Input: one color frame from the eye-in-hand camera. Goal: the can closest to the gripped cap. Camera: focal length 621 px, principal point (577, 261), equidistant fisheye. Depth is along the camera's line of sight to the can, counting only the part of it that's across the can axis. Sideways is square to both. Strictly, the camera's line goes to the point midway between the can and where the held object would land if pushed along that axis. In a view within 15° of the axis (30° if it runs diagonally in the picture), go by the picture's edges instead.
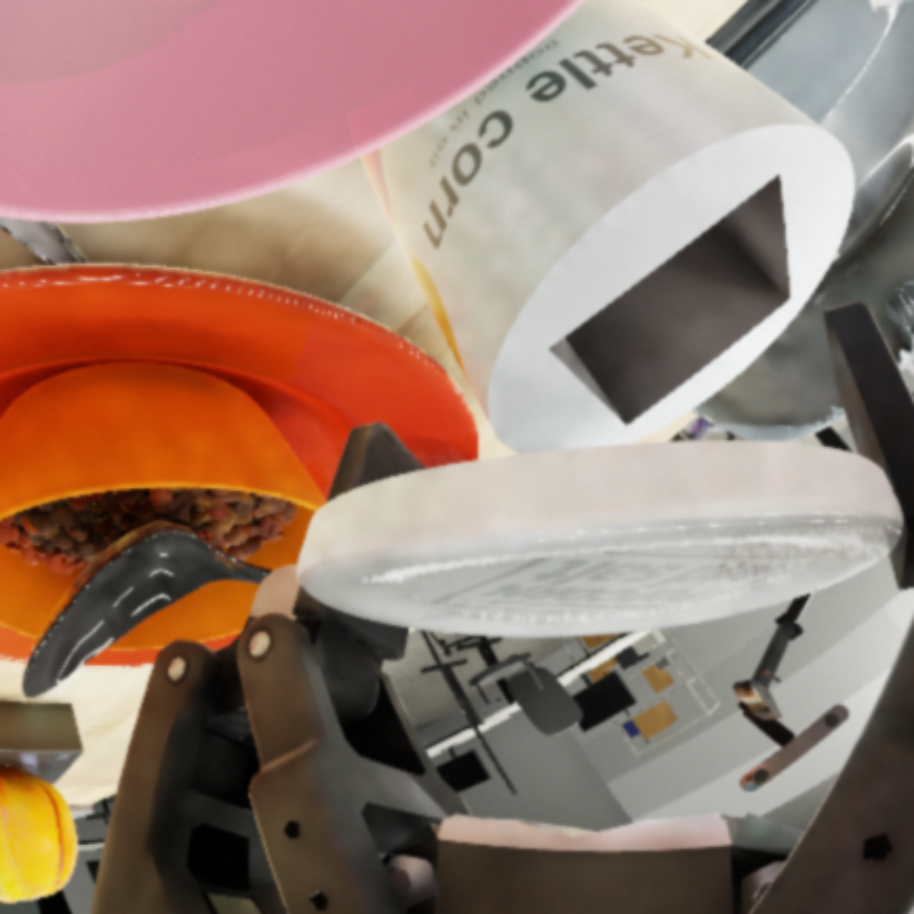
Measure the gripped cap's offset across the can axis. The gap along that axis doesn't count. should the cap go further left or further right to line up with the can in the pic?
further right
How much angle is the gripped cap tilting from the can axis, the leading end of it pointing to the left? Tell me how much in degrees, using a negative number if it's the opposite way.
-26
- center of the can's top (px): (694, 319)
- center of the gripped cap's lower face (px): (602, 553)
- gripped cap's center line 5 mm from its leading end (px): (604, 589)
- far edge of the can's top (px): (718, 391)
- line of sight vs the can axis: 65°
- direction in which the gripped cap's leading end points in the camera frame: [-0.06, -0.76, 0.65]
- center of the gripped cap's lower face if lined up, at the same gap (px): (790, 431)
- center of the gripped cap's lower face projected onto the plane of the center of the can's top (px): (518, 418)
